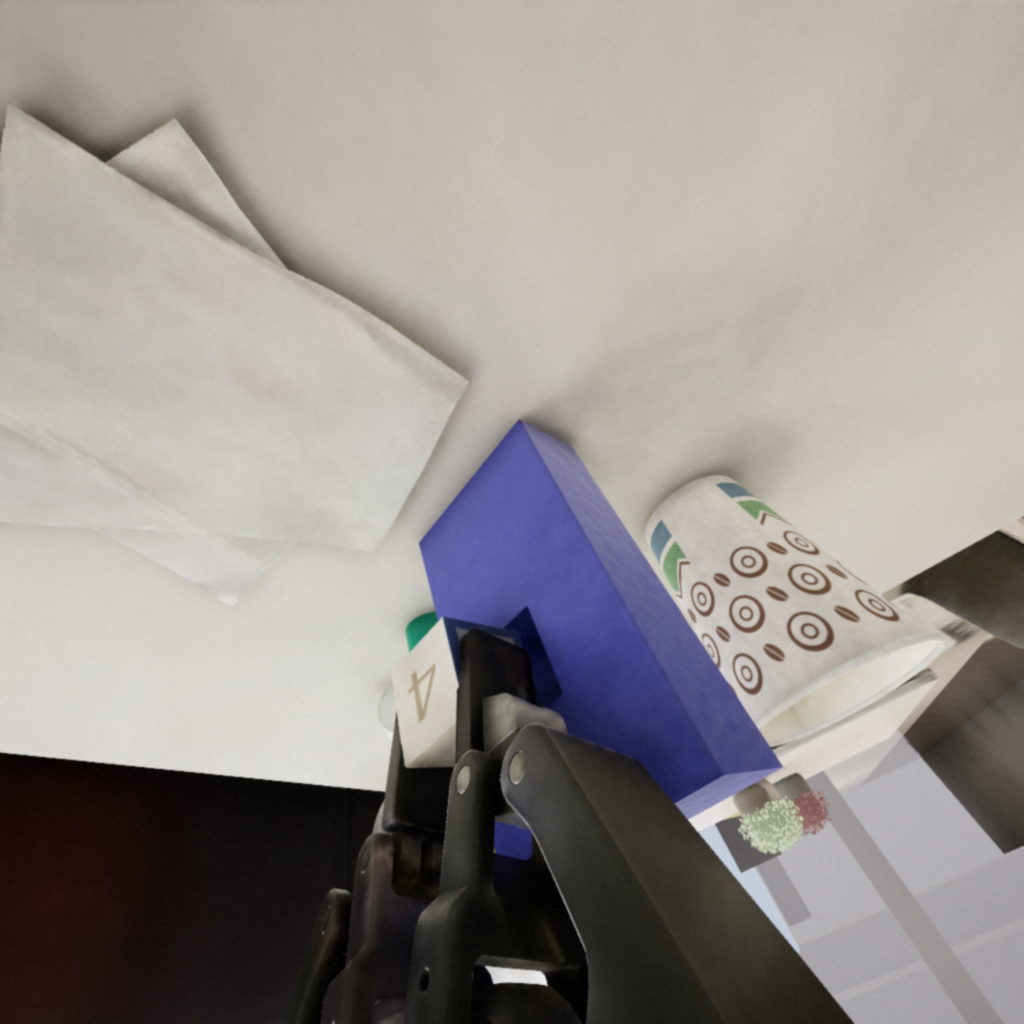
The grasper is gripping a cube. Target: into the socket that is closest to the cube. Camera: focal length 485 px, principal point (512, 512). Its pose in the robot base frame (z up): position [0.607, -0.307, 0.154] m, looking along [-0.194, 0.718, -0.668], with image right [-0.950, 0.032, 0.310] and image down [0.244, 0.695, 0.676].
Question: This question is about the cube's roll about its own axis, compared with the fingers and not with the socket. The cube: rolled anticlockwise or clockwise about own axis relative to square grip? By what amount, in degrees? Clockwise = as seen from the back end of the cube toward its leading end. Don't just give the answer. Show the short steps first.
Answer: Across its leading end, its midline runs from (491, 656) to (517, 743)
Square in the fingers, that would run from (490, 656) to (517, 743)
So it's rolled about 0°
Final answer: 0 degrees

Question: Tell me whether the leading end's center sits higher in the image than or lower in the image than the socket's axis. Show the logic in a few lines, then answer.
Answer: Leading end at (503, 697), socket at (512, 673)
Gap along the axis ≈ 0.9 mm
Pushed straight in, it lands at (505, 697)
Its miss has a component of 23.9 px toward the bottom of the picture
Scale that way ≈ 3.3 px/mm
Offset = 23.9 / 3.3 = 7.2 mm
Final answer: Lower

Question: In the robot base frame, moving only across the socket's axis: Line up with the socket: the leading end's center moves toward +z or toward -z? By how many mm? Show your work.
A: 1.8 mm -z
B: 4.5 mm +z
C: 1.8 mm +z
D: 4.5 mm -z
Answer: Move toward the bottom of the picture ≈ -7.2 mm, along [0.36, 0.41, 0.84]
Move further from the camera ≈ -2.8 mm, along [0.56, 0.63, -0.54]
z: -7.2 × 0.84 + -2.8 × -0.54 = -4.5 mm
Final answer: D

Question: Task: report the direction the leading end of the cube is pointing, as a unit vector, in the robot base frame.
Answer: [-0.75, 0.67, 0.03]

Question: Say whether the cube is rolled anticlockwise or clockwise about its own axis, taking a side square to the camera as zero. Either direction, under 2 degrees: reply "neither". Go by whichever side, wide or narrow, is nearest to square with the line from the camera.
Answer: Anticlockwise

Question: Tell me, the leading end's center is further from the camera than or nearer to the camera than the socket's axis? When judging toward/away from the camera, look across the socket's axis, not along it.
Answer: Further

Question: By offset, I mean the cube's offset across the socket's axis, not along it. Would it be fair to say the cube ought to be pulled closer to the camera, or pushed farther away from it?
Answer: pulled

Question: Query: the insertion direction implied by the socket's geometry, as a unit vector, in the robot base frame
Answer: [-0.75, 0.66, 0.00]

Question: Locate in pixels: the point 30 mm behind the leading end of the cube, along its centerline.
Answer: (423, 689)

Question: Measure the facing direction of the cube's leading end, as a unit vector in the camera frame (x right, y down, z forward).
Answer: [0.74, 0.30, 0.60]

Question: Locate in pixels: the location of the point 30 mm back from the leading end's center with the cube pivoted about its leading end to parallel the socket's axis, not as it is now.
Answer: (424, 692)

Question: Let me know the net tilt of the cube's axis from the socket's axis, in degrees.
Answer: 2 degrees
